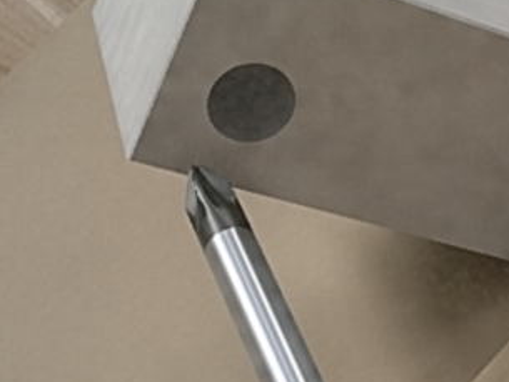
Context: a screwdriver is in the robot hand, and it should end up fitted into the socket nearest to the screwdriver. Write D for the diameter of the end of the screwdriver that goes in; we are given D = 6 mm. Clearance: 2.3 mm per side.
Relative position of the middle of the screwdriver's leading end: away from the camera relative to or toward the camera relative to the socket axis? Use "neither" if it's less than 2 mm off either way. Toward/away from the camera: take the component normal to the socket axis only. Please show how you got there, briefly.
Leading end at (195, 168), socket at (251, 103)
Gap along the axis ≈ 2.6 mm
Pushed straight in, it lands at (192, 157)
Its miss has a component of 33.7 px away from the camera
Scale that way ≈ 7.36 px/mm
Offset = 33.7 / 7.36 = 4.6 mm
=> away
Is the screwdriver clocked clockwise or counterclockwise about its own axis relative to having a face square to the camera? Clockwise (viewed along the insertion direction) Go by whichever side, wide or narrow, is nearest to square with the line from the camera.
clockwise
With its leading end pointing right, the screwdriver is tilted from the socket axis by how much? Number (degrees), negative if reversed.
-4
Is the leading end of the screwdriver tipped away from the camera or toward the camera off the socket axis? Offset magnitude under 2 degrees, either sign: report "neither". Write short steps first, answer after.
If it were straight, the screwdriver would be seen about 31° from end-on
It's seen about 43° from end-on
Its tail end leans 43 - 31 = 12° away from the camera, so its leading end points toward the camera
=> toward
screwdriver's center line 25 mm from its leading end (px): (261, 315)
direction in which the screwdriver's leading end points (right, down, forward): [-0.40, -0.66, 0.63]
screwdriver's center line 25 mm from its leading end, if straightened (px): (231, 287)
